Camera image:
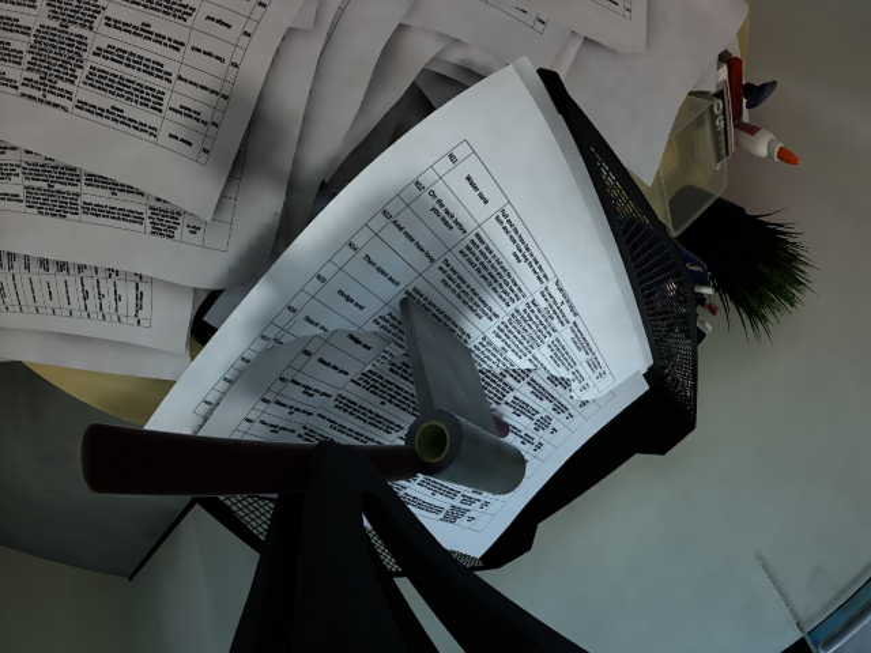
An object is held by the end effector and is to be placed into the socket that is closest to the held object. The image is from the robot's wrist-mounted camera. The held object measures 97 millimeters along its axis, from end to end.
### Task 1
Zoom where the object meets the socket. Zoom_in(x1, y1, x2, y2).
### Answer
zoom_in(320, 370, 460, 510)
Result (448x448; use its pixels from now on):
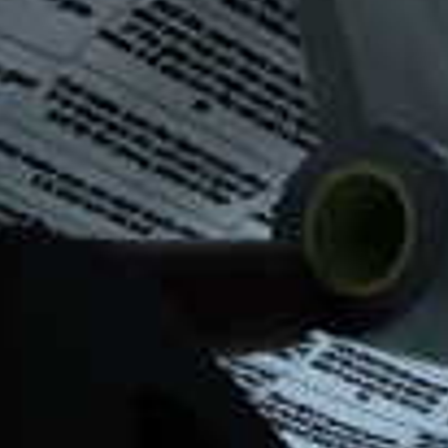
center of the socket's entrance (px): (358,228)
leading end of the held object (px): (281,293)
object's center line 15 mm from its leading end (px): (195,299)
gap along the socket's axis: 1.1 mm
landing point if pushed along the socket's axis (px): (287,295)

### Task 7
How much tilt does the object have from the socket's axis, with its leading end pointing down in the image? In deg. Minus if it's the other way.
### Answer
-11

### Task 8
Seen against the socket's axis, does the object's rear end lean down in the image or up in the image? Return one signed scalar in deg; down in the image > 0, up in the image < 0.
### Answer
11

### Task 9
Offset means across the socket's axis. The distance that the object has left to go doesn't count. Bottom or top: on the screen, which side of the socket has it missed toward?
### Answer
bottom

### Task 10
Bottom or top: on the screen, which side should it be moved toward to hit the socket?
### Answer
top

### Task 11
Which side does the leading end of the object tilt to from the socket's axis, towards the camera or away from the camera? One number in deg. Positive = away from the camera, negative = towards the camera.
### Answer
10

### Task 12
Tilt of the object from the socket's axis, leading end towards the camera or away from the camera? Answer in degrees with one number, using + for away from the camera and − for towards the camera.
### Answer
10

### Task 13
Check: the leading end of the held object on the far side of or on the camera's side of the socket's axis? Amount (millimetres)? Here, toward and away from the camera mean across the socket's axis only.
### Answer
far side, 5.4 mm

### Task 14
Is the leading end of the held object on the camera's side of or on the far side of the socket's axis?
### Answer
far side
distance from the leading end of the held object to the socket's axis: 10.4 mm
